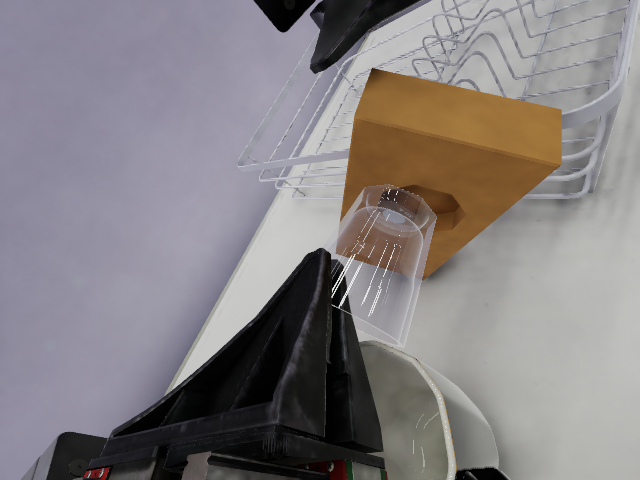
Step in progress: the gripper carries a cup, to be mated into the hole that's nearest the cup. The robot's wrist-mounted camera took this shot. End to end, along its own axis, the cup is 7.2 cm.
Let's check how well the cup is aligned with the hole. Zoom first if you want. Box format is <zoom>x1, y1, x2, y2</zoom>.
<zoom>260, 70, 540, 350</zoom>
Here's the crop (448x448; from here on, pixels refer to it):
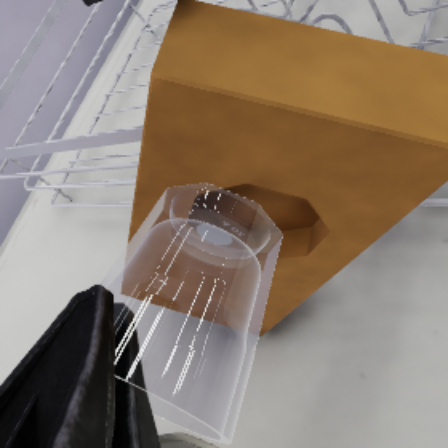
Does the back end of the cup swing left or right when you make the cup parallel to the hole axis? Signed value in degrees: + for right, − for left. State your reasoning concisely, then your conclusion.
Leading end at (218,221)
50 mm back along its center line: (164,339)
If it were straight, that would be at (187,345)
The difference has a component of 23.8 px left
At about 2.99 px/mm, that's 23.8 / 2.99 = 8.0 mm
Its back end leans asin(8.0 / 50) = 9° that way, so its leading end points right
=> +9
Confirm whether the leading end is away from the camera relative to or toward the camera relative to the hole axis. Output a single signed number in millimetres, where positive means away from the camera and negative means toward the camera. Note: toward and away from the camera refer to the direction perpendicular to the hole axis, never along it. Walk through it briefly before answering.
Leading end at (218,221), hole at (253,226)
Gap along the axis ≈ 5.5 mm
Pushed straight in, it lands at (222,209)
Its miss has a component of 11.3 px toward the camera
Scale that way ≈ 1.44 px/mm
Offset = 11.3 / 1.44 = 7.8 mm
=> -7.8
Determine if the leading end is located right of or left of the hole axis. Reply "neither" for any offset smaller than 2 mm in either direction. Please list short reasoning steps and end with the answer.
Leading end at (218,221), hole at (253,226)
Gap along the axis ≈ 5.5 mm
Pushed straight in, it lands at (222,209)
Its miss has a component of 34.9 px left
Scale that way ≈ 2.7 px/mm
Offset = 34.9 / 2.7 = 12.9 mm
=> Left
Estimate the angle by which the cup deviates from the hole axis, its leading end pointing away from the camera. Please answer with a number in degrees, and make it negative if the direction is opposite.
-3
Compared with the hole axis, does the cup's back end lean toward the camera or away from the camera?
Away
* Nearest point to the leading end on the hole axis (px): (251,238)
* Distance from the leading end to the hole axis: 15.2 mm
